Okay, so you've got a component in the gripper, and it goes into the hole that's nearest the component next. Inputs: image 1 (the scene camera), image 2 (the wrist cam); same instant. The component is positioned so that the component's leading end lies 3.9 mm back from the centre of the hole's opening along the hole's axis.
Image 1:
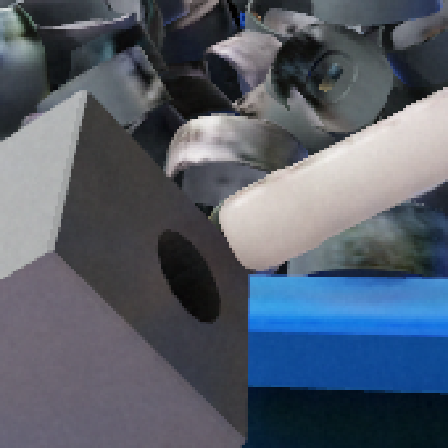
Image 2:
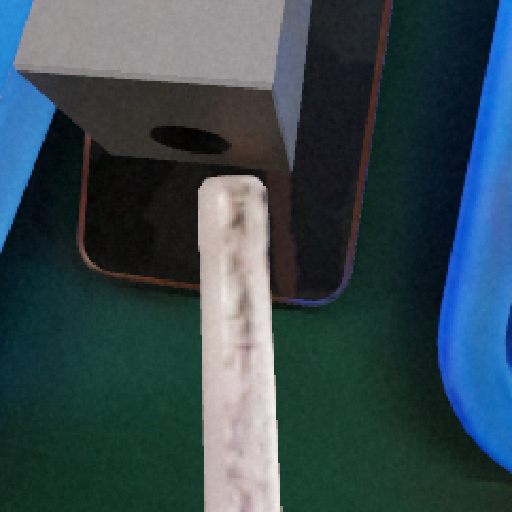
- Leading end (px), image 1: (233, 240)
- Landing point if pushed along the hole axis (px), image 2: (235, 150)
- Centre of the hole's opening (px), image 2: (190, 140)
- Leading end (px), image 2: (231, 178)
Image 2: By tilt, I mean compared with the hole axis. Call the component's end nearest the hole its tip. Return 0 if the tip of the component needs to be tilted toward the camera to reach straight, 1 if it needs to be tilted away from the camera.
1
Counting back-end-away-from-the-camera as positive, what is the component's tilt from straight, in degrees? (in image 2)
6.2 degrees
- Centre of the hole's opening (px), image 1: (189, 275)
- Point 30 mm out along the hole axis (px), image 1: (431, 143)
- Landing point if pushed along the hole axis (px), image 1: (205, 255)
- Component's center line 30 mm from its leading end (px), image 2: (239, 435)
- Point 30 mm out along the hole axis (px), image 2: (143, 393)
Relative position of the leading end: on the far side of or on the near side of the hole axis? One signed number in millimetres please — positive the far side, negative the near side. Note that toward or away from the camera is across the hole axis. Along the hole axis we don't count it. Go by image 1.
6.2
